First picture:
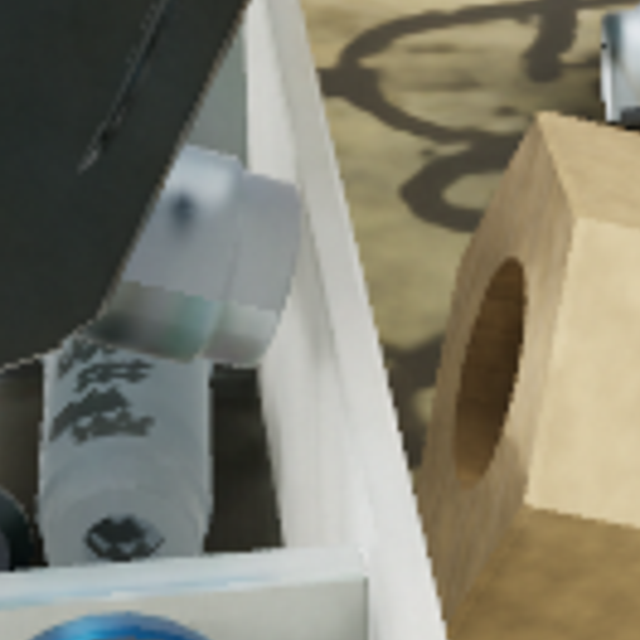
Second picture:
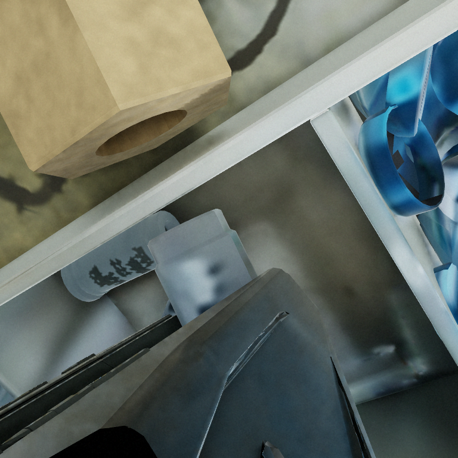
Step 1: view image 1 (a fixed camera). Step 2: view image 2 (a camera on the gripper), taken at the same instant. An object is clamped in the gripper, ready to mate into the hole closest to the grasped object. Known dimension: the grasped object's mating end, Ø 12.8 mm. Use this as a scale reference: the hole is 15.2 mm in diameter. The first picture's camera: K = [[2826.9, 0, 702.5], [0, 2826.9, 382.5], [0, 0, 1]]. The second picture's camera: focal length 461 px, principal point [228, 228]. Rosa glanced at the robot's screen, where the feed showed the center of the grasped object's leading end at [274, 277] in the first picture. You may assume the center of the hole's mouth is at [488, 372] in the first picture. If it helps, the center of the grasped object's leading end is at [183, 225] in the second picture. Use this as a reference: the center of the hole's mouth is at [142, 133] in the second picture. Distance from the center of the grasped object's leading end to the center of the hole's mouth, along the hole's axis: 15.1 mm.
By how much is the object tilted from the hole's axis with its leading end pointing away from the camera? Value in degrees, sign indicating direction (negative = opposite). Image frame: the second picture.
3
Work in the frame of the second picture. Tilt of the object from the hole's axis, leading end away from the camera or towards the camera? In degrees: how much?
Away, 3°
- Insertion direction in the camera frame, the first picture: [0.93, 0.20, 0.30]
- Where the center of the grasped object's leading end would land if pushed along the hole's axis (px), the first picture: [512, 327]
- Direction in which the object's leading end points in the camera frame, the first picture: [0.91, 0.23, 0.35]
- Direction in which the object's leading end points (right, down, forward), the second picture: [-0.44, -0.90, 0.00]
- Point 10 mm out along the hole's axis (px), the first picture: [334, 341]
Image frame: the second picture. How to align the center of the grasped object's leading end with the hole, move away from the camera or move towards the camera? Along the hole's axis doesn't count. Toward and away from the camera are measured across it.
Away
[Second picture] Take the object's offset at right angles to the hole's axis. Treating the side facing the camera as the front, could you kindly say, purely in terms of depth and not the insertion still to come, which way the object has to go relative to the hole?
Toward the back
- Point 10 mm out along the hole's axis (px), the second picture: [171, 193]
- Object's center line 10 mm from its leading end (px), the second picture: [213, 288]
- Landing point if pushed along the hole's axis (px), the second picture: [135, 128]
